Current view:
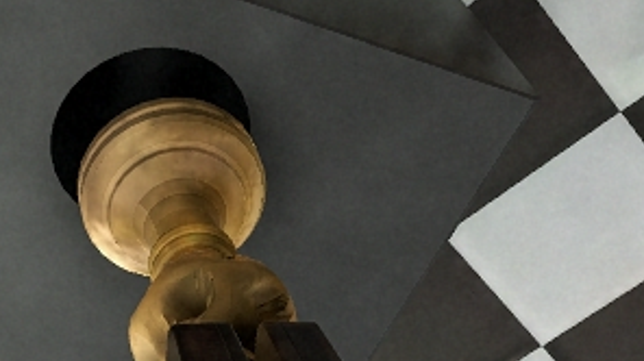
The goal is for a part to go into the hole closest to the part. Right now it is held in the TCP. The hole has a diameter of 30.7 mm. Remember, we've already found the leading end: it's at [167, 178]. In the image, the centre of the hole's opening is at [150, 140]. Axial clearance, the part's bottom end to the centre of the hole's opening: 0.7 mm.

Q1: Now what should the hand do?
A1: Shift the part 0.9 mm to the left and 7.0 mm nearer to the camera. Then slide it straight in.
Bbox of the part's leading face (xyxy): [77, 95, 257, 255]
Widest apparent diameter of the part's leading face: 184 px
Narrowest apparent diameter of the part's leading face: 158 px
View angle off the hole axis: 29.5°
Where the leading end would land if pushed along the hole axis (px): [166, 176]
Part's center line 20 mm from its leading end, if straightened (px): [187, 247]
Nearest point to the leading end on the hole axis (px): [150, 142]
